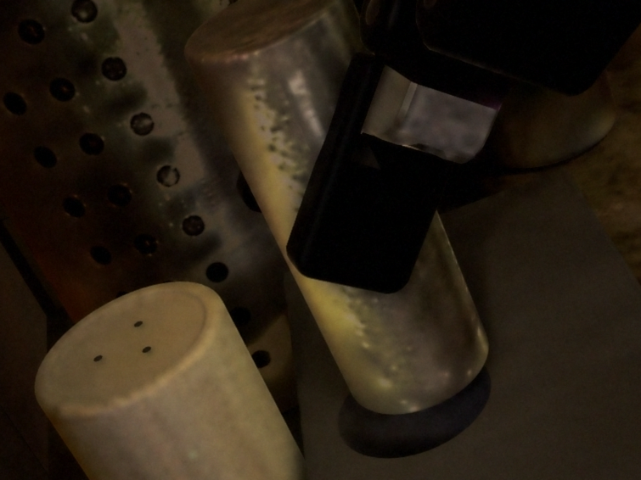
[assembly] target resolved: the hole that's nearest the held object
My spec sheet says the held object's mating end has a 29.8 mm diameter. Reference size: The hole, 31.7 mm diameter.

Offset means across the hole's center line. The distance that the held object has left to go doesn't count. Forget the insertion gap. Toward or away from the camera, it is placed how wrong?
Too far away from the camera
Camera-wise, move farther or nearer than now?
Nearer
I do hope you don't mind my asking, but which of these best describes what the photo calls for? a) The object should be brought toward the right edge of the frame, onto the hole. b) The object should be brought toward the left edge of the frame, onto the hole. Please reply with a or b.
b
